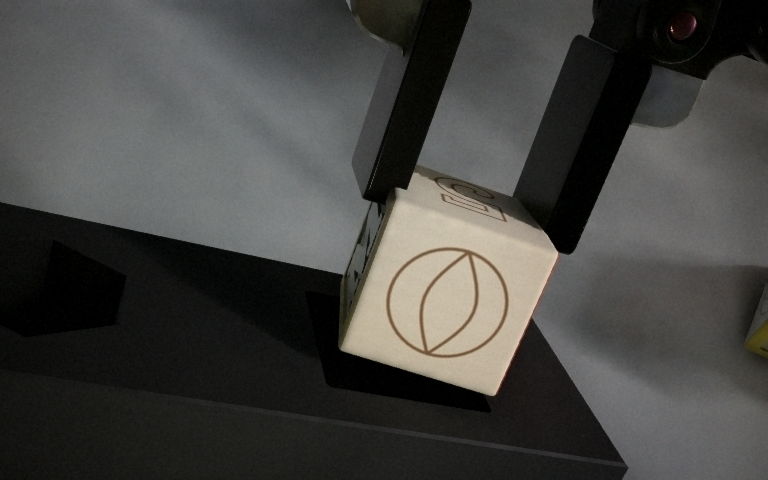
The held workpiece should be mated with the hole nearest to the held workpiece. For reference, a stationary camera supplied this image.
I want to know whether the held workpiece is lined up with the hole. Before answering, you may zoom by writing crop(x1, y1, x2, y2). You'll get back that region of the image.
crop(280, 100, 620, 440)
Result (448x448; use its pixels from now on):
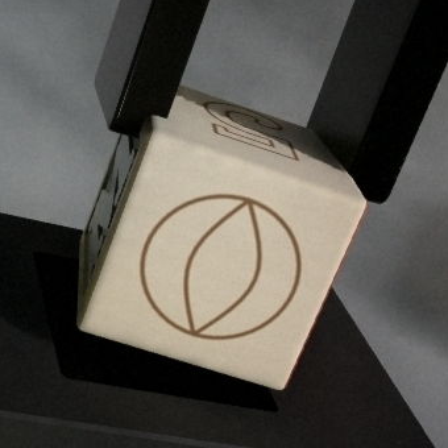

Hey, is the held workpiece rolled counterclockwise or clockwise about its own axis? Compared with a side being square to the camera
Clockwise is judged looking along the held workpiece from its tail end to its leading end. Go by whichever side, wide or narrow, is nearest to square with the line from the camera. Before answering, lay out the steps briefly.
Across its leading end, its midline runs from x=76, y=283 to x=269, y=343
Square to the camera, that would run from x=79, y=274 to x=270, y=353
So it's rolled about 13° counterclockwise
Answer: counterclockwise

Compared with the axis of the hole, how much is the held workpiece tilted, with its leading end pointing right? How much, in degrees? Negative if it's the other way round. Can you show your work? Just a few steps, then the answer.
Leading end at x=174, y=313
30 mm back along its center line: x=248, y=131
If it were straight, that would be at x=250, y=137
The difference has a component of 3.9 px left
At about 7.21 px/mm, that's 3.9 / 7.21 = 0.5 mm
Its tail end leans asin(0.5 / 30) = 1° that way, so its leading end points right
Answer: 1

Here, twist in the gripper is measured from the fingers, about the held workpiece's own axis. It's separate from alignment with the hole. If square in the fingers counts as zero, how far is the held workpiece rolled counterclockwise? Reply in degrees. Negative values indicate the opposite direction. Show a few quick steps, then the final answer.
Across its leading end, its midline runs from x=76, y=283 to x=269, y=343
Square in the fingers, that would run from x=76, y=288 to x=267, y=337
So it's rolled about 6° clockwise
Answer: -6

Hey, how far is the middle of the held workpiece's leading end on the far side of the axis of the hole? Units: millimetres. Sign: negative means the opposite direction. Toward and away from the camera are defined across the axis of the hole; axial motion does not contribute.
1.1

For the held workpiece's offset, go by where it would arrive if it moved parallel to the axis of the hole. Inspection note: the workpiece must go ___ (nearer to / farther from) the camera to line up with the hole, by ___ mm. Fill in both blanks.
Nearer to, 1.1 mm

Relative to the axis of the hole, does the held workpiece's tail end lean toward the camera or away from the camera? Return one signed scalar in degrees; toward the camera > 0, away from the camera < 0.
-4

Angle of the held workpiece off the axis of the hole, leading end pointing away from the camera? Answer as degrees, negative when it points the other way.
-4

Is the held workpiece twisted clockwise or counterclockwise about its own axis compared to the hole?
clockwise
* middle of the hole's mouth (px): x=150, y=327
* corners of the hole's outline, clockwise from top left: x=32, y=250, x=220, y=288, x=280, y=413, x=61, y=377
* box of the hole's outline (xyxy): [32, 250, 280, 413]
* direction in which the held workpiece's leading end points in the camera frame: [-0.34, 0.89, 0.32]
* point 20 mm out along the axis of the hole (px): x=198, y=214
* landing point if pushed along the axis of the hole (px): x=166, y=331
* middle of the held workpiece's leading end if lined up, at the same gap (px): x=157, y=310
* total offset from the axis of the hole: 2.7 mm
